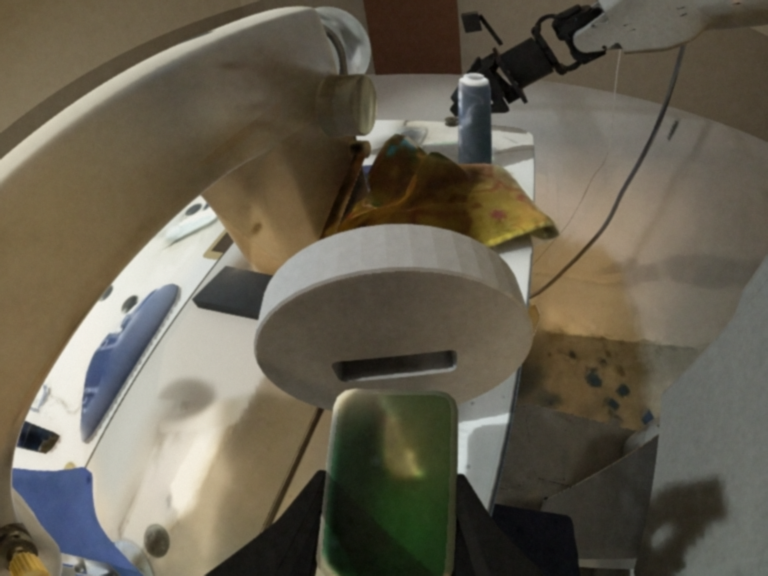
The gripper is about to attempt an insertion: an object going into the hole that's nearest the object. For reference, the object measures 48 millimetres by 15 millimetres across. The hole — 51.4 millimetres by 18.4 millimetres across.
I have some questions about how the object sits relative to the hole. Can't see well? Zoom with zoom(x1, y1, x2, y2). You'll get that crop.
zoom(210, 236, 550, 576)
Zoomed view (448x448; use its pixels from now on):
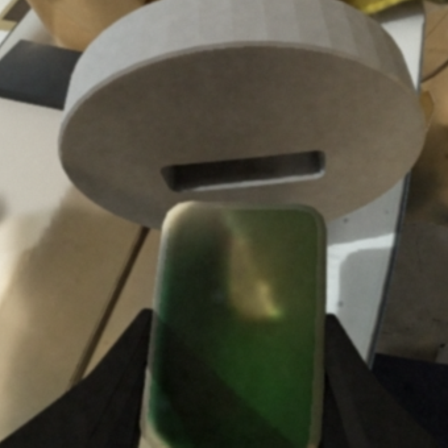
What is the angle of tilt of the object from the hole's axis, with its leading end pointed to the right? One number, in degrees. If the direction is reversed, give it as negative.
7
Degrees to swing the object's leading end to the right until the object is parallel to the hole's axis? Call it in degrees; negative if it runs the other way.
-7
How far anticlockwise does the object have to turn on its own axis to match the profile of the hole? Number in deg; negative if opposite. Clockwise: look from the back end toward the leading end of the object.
0
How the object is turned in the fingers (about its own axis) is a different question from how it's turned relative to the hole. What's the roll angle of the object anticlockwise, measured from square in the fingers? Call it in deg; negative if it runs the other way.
7
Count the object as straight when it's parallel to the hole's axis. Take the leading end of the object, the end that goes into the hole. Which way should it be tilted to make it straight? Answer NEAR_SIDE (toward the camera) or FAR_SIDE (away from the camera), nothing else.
FAR_SIDE
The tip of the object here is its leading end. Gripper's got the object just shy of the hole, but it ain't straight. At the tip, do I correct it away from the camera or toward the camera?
Away
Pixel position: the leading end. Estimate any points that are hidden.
[246, 207]
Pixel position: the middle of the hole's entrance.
[244, 173]
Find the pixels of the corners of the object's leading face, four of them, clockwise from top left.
[175, 197], [315, 200], [314, 214], [185, 211]
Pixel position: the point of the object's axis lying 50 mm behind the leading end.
[234, 373]
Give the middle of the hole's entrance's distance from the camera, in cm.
14.9 cm
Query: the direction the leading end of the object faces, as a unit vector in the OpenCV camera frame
[0.07, -0.83, 0.56]
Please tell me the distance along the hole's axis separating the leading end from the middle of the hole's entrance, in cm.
1.2 cm
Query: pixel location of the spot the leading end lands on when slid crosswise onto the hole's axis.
[246, 207]
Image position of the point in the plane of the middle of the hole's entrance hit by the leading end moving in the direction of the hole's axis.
[244, 173]
